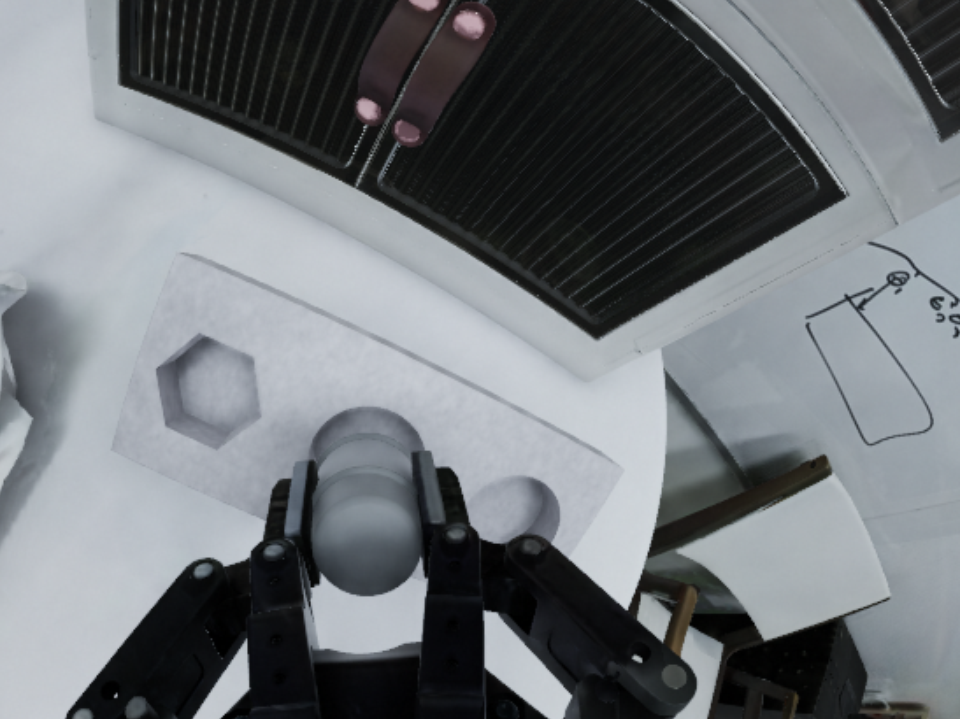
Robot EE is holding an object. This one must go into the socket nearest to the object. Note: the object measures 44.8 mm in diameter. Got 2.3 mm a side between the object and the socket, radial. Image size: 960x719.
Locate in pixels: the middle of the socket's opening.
(367, 464)
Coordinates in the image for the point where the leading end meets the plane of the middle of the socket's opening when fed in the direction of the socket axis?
(366, 476)
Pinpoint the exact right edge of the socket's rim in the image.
(426, 460)
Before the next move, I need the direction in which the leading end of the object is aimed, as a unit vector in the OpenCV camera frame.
[-0.09, -0.13, 0.99]
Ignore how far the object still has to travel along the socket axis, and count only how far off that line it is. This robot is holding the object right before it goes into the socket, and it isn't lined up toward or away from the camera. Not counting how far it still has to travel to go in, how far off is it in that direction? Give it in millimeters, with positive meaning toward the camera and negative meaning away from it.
-5.7 mm
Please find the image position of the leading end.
(366, 487)
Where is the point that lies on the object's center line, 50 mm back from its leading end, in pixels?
(367, 524)
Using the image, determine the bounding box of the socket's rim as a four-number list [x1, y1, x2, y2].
[308, 406, 426, 516]
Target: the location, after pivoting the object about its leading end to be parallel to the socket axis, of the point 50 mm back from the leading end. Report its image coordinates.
(370, 553)
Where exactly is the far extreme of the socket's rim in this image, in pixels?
(370, 516)
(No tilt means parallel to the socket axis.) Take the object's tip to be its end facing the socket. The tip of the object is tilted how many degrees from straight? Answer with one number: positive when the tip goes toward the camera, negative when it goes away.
-11°
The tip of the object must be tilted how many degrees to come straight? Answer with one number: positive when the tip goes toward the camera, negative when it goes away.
+11°
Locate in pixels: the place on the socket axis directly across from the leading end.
(367, 474)
